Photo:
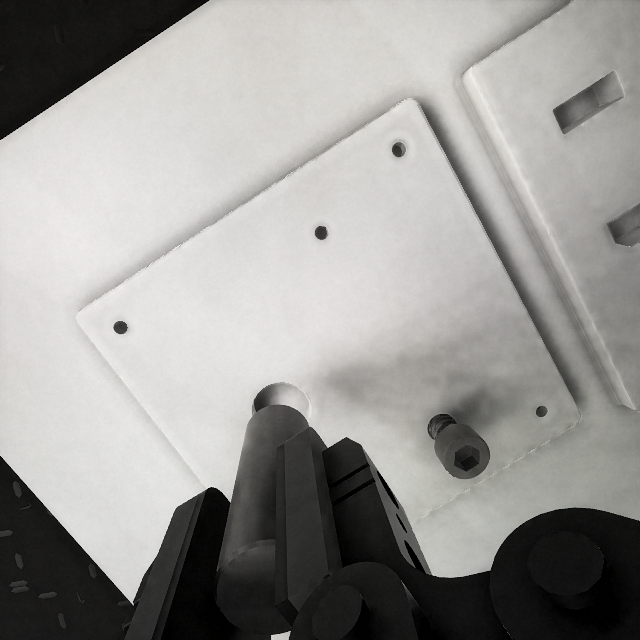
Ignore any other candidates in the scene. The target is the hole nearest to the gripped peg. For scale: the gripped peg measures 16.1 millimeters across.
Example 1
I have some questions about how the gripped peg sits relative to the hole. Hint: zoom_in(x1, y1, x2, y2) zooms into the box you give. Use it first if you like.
zoom_in(100, 220, 480, 600)
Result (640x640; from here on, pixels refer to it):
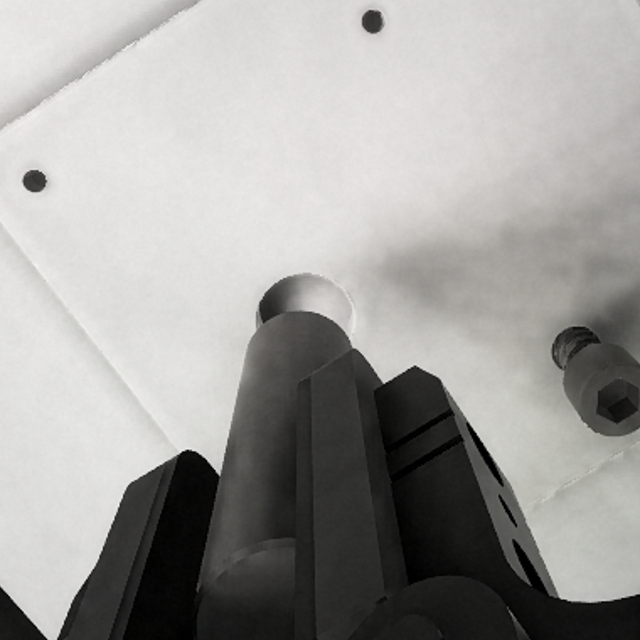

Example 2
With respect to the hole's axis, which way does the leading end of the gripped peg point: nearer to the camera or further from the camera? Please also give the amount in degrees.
1° nearer

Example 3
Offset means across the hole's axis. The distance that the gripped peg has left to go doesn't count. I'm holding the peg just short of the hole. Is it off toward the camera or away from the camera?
It's off toward the camera.

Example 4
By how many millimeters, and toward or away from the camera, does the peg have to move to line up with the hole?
2.3 mm away from the camera.

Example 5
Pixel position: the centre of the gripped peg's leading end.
[299, 360]

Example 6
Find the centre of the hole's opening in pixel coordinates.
[305, 320]

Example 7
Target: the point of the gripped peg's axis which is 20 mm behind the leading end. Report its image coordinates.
[296, 434]

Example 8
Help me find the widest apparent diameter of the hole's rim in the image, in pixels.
98

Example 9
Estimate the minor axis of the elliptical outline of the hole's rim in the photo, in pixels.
92

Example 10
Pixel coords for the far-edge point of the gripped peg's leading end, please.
[299, 409]

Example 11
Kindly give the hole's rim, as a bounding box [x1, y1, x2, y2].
[256, 274, 354, 366]

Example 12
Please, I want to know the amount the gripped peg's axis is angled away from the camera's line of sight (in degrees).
26

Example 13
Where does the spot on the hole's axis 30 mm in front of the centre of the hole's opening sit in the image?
[304, 406]

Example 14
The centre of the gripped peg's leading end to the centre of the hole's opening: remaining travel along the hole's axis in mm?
20.5 mm

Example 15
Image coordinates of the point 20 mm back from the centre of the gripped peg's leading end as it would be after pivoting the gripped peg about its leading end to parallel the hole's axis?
[297, 432]

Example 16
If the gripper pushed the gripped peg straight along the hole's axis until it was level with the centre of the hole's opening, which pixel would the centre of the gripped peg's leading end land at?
[301, 308]
